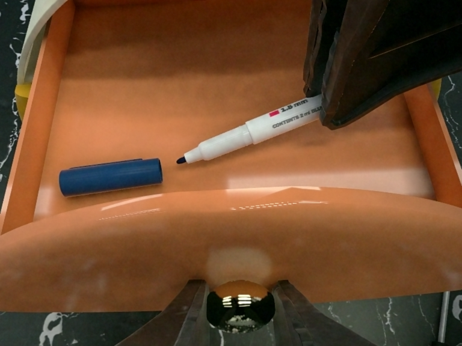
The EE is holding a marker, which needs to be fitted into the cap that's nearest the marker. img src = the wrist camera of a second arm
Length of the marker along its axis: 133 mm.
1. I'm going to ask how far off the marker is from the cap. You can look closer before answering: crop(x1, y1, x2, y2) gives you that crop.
crop(140, 100, 270, 230)
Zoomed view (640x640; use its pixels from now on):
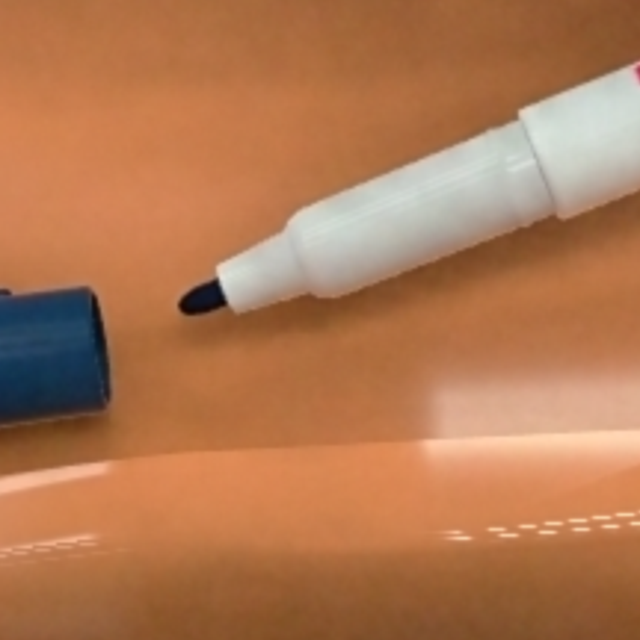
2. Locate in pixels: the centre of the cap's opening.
(101, 348)
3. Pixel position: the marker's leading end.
(178, 308)
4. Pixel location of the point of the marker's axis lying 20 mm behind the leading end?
(399, 221)
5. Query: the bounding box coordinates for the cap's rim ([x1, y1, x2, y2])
[91, 292, 110, 404]
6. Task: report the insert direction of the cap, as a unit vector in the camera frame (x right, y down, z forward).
[-0.99, 0.13, -0.05]
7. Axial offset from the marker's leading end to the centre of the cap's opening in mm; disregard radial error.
7.3 mm
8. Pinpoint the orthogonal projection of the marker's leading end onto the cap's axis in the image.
(185, 337)
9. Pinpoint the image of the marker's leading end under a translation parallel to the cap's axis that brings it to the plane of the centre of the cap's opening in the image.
(92, 320)
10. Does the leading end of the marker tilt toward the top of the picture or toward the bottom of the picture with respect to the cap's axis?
Down
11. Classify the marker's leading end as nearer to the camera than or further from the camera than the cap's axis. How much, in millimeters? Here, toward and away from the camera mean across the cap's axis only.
Hard to tell from this view: somewhere between 7.0 mm nearer and 3.0 mm further. I'd look again from closer, or from another side.
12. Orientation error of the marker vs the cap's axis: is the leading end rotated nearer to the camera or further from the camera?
Further
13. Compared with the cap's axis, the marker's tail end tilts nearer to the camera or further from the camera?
Nearer
